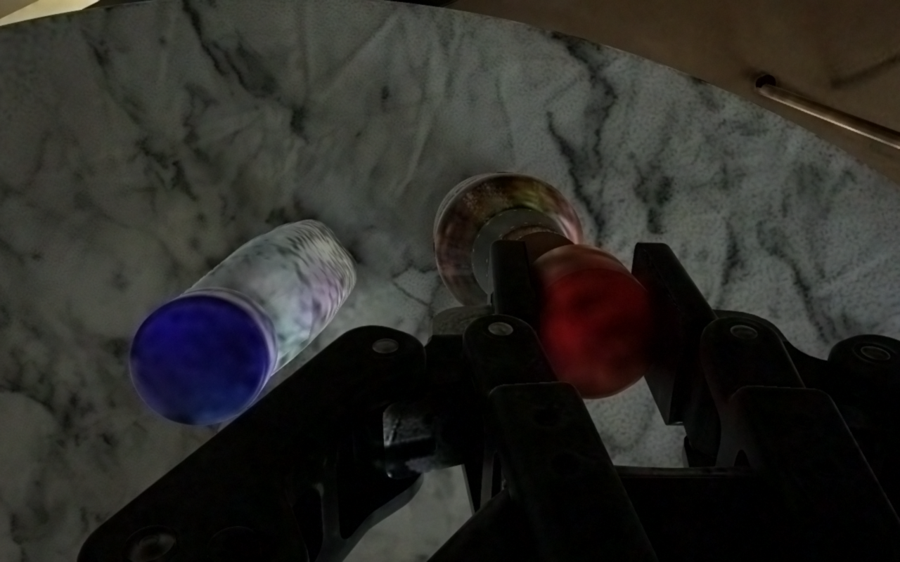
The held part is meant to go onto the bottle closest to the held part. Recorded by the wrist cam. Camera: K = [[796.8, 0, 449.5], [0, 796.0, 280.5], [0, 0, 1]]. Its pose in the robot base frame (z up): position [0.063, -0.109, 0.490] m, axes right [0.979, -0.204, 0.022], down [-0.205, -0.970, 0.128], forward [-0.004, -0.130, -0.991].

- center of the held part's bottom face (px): (574, 303)
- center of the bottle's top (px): (542, 278)
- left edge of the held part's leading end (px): (513, 304)
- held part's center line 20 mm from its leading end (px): (594, 331)
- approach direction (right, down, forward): [-0.02, -0.13, 0.99]
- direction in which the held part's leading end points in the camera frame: [-0.03, -0.23, 0.97]
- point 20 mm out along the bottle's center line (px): (556, 290)
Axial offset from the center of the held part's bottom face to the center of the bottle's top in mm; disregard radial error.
Can't tell exactly when looking along the axis: roughly 0 to 19 mm. A look from the side would help.
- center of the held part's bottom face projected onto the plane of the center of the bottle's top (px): (563, 293)
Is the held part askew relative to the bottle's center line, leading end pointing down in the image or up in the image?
up
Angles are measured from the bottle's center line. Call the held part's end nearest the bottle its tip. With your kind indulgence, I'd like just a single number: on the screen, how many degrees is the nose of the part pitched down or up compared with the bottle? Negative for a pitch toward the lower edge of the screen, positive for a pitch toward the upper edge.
+6.1°
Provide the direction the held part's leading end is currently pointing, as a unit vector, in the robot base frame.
[0.01, 0.11, -0.99]
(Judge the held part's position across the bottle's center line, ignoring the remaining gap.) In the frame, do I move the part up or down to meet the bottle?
up
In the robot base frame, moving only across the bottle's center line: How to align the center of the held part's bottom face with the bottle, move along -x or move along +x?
-x
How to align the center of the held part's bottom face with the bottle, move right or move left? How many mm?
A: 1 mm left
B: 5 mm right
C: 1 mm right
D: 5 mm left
D
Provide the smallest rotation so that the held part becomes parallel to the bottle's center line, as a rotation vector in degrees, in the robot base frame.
[-6, 1, 0]
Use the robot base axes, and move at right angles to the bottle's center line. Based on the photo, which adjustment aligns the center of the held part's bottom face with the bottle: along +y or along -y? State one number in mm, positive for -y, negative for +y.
-5
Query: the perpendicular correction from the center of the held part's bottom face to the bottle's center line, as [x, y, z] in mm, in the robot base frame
[-4.0, 4.6, 0.0]
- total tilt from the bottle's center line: 6.1°
